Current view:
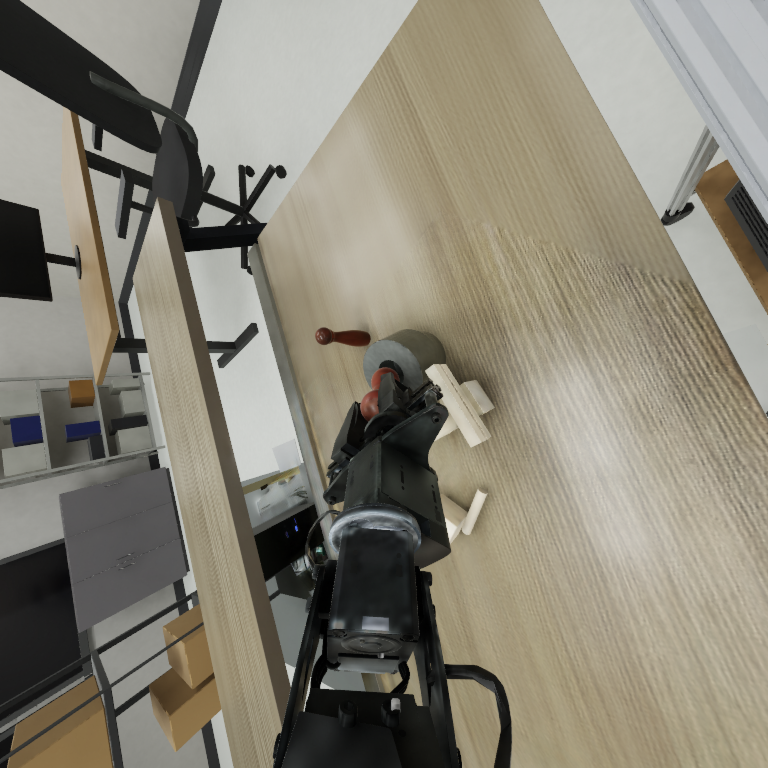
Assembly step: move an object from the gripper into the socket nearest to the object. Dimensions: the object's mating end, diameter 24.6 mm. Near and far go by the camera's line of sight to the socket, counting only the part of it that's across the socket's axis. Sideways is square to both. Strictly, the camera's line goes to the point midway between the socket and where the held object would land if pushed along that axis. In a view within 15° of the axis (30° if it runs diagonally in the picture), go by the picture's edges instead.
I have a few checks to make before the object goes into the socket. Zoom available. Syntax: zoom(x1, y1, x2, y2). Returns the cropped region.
zoom(290, 310, 420, 440)
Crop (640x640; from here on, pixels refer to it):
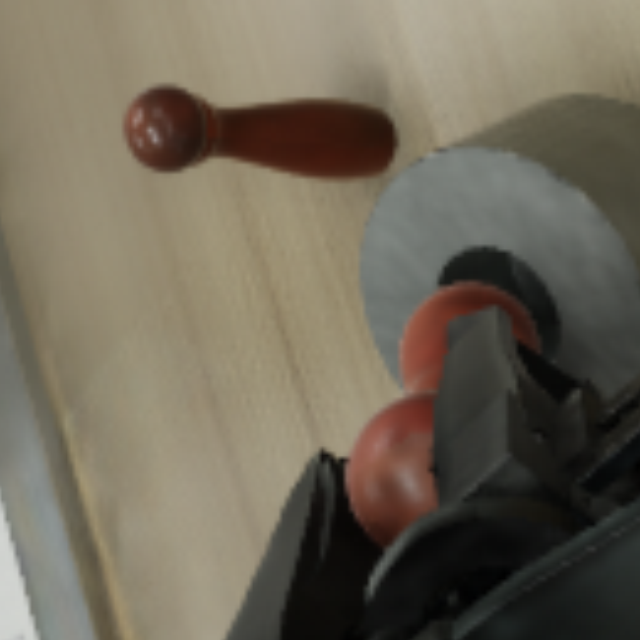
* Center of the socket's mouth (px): [496, 316]
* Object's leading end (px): [474, 337]
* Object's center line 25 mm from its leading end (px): [457, 405]
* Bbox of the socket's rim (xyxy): [435, 247, 560, 383]
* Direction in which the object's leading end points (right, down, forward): [0.12, -0.46, 0.88]
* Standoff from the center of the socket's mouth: 6.9 mm
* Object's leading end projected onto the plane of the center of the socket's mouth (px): [494, 323]
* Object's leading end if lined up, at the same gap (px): [475, 330]
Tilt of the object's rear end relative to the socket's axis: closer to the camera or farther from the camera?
Closer
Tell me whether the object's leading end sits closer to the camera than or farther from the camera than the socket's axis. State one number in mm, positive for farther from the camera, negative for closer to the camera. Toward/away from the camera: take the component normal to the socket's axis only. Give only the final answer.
1.3
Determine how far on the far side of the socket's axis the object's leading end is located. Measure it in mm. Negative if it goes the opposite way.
1.3
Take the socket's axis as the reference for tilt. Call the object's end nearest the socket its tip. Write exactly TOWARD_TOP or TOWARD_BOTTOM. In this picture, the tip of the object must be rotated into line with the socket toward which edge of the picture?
TOWARD_BOTTOM
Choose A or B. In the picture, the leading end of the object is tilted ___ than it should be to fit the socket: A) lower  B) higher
B
